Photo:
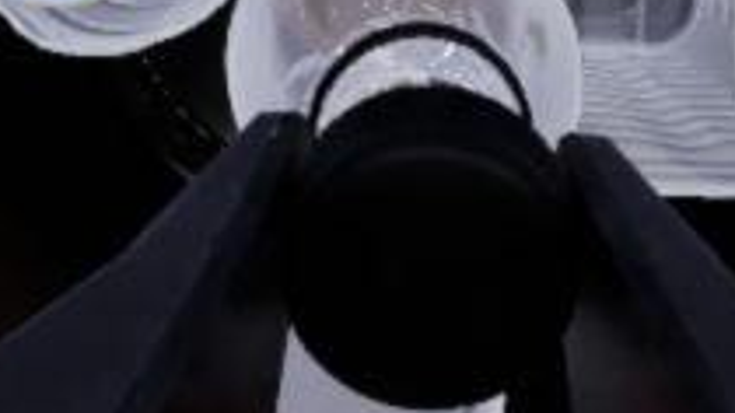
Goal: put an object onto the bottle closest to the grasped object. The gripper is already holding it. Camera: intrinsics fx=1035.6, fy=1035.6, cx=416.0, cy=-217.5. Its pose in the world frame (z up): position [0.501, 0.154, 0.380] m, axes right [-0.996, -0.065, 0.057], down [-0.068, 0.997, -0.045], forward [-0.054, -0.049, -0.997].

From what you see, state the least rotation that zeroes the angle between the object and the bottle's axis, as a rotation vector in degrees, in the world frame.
[12, -3, 0]
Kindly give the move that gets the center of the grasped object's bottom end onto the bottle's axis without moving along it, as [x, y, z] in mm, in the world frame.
[-0.5, 0.0, 0.0]
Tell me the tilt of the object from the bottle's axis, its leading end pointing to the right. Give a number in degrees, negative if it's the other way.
6
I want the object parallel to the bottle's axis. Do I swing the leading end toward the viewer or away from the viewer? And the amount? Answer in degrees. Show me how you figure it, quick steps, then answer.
Leading end at (429,214)
10 mm back along its center line: (429,272)
If it were straight, that would be at (437,252)
The difference has a component of 19.8 px away from the viewer
At about 10.33 px/mm, that's 19.8 / 10.33 = 1.9 mm
Its rear end leans asin(1.9 / 10) = 11° that way, so its leading end points toward the viewer
=> away, 11°
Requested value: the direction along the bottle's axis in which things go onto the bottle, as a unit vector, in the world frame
[0.00, 0.00, -1.00]
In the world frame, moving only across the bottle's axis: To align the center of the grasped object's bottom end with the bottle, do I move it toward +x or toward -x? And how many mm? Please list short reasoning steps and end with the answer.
Move to the right ≈ 0.5 mm, along [-0.97, -0.26, 0.00]
Move away from the viewer ≈ 0.2 mm, along [-0.26, 0.97, 0.00]
x: 0.5 × -0.97 + 0.2 × -0.26 = -0.5 mm
=> -x, 0.5 mm
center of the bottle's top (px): (425,167)
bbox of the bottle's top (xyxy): [324, 65, 525, 270]
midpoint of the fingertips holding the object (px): (432,109)
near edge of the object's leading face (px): (401,85)
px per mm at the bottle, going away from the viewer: 8.2
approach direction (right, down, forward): [-0.06, 0.05, 1.00]
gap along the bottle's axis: 15.7 mm
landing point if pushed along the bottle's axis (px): (420,167)
